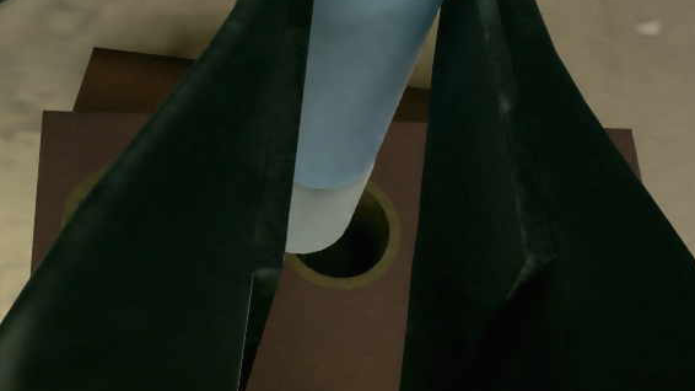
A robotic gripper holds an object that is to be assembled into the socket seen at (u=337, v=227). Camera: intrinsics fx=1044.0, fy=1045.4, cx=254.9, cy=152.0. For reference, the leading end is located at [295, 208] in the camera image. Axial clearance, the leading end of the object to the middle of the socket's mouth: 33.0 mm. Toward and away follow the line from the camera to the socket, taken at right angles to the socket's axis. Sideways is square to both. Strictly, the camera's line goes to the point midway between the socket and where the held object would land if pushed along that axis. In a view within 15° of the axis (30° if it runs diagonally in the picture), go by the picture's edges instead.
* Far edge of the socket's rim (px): [355, 184]
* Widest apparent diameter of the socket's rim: 107 px
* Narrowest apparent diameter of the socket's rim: 96 px
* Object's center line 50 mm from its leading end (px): [347, 50]
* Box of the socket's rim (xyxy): [285, 179, 389, 277]
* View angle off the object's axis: 29°
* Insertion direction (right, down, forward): [-0.11, 0.44, 0.89]
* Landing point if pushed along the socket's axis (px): [273, 267]
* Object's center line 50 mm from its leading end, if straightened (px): [344, 73]

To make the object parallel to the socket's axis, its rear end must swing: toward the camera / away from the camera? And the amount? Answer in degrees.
Toward, 4°

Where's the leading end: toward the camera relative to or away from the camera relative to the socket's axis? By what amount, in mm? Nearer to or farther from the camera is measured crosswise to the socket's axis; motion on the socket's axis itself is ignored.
Toward, 14.7 mm

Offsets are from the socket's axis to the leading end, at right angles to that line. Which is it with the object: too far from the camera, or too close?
Too close to the camera, 14.7 mm.
